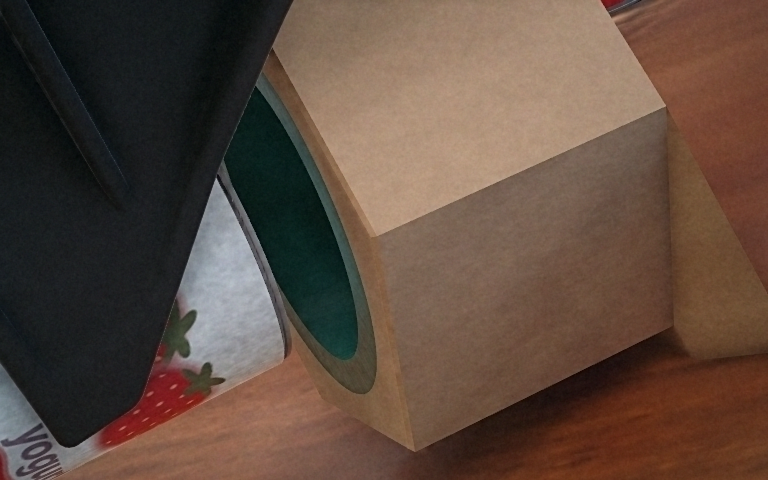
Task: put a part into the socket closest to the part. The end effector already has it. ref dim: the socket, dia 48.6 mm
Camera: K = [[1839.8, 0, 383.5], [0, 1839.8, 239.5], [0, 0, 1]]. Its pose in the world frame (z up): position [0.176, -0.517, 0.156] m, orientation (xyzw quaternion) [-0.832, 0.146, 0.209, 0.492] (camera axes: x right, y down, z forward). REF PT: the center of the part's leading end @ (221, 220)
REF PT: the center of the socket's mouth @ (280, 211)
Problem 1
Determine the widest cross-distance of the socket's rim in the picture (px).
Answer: 326
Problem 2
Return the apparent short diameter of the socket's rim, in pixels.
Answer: 76
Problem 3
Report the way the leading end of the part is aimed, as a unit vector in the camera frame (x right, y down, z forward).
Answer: [0.87, -0.43, 0.23]
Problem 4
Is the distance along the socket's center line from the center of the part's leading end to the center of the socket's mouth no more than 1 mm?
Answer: no
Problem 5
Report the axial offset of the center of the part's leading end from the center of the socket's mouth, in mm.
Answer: 9.2
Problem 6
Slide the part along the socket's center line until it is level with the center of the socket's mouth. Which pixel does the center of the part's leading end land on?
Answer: (277, 196)
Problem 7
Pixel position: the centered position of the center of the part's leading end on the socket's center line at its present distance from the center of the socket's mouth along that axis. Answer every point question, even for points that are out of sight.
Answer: (224, 236)
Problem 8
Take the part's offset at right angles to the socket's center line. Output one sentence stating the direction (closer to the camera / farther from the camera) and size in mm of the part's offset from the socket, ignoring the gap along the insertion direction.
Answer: The part is 2.1 mm closer to the camera.
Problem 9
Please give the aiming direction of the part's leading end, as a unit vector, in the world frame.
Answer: [0.90, 0.38, -0.20]
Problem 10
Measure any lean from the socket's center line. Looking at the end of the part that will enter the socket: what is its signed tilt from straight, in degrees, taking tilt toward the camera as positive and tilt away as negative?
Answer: 2°
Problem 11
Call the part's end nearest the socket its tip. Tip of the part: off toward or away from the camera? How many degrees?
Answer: Toward, 2°
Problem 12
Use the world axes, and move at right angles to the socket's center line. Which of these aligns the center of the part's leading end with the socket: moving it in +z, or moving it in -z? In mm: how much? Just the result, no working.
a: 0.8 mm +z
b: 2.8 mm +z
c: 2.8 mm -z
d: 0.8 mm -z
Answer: c
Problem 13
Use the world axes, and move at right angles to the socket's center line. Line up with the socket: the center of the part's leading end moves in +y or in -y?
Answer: +y
